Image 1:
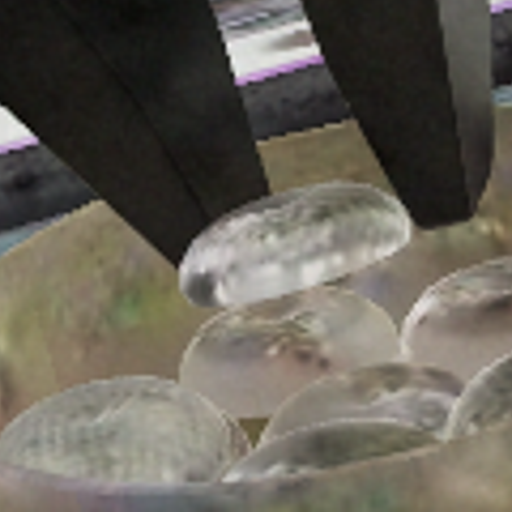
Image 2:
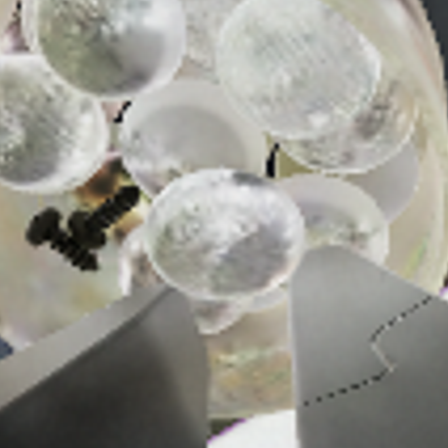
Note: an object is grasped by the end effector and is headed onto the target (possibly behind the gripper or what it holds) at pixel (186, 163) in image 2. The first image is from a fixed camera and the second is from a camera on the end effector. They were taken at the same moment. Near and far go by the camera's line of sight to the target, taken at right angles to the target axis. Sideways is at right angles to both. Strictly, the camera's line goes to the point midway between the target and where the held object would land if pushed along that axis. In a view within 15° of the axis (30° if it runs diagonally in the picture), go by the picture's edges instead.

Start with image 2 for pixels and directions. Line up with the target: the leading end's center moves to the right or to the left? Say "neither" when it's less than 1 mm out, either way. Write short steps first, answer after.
Leading end at (224, 230), target at (186, 163)
Gap along the axis ≈ 6.9 mm
Pushed straight on, it lands at (236, 195)
Its miss has a component of 58.1 px to the right
Scale that way ≈ 9.82 px/mm
Offset = 58.1 / 9.82 = 5.9 mm
Answer: Left

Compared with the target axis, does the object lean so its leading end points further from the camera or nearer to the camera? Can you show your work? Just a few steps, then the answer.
Leading end at (224, 230)
10 mm back along its center line: (222, 300)
If it were straight, that would be at (204, 289)
The difference has a component of 4.6 px further from the camera
At about 8.65 px/mm, that's 4.6 / 8.65 = 0.5 mm
Its tail end leans asin(0.5 / 10) = 3° that way, so its leading end points nearer to the camera
Answer: Nearer

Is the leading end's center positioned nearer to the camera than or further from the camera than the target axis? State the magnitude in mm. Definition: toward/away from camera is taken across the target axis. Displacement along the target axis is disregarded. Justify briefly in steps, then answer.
Image 2: leading end at (224, 230), target at (186, 163)
Image 1: leading end at (299, 266), target at (364, 393)
Let g be the gap along the axis, d the offset away from image 2's camera, and s the offset to the right in image 2
s ≈ 5.9 mm
In image 2 it looks 4.6 mm out along the axis: 0.53 g + 0.85 d - 0.04 s = 4.6
In image 1 it looks 8.6 mm out along the axis: 0.91 g + 0.24 d + 0.34 s = 8.6
Solving: g = 6.9 mm, d = 1.4 mm
Answer: 1.4 mm further

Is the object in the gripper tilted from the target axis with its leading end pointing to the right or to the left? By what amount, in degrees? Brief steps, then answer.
Leading end at (224, 230)
10 mm back along its center line: (222, 300)
If it were straight, that would be at (204, 289)
The difference has a component of 21.5 px to the right
At about 11.18 px/mm, that's 21.5 / 11.18 = 1.9 mm
Its tail end leans asin(1.9 / 10) = 11° that way, so its leading end points to the left
Answer: 11° left
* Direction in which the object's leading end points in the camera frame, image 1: [0.29, 0.95, -0.07]
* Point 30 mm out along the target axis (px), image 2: (107, 342)
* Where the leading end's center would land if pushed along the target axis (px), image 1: (323, 364)
